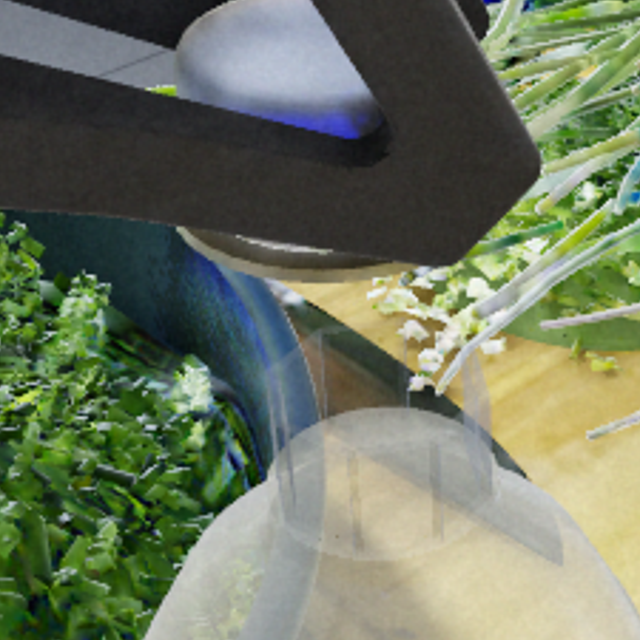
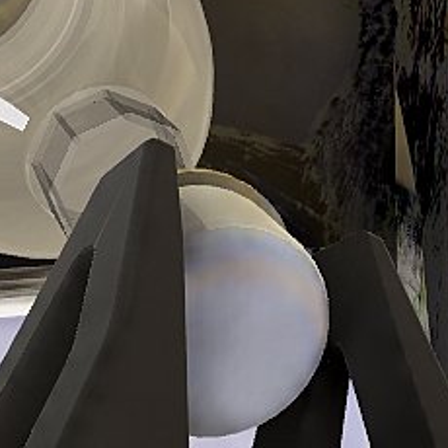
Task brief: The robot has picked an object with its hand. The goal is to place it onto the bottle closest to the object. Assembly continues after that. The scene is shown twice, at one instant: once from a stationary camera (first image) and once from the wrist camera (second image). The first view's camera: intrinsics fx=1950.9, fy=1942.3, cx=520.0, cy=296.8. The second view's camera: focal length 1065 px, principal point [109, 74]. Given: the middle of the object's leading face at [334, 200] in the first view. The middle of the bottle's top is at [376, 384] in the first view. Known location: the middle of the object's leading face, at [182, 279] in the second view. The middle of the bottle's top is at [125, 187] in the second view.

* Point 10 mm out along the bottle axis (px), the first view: [372, 312]
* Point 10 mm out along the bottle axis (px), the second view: [144, 209]
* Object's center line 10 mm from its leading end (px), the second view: [204, 308]
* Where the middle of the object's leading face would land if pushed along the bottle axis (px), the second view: [129, 210]
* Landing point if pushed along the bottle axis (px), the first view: [348, 400]

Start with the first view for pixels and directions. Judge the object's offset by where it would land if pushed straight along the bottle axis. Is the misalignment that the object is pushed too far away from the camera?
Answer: No

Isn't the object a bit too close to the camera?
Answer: Yes

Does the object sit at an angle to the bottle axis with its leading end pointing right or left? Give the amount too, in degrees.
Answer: 1.0° left

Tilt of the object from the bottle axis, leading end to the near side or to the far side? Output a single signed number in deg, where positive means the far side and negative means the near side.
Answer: -3.6

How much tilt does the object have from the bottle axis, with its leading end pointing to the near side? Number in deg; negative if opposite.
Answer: +3.6

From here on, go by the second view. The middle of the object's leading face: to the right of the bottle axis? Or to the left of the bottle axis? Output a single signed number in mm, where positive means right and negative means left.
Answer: +1
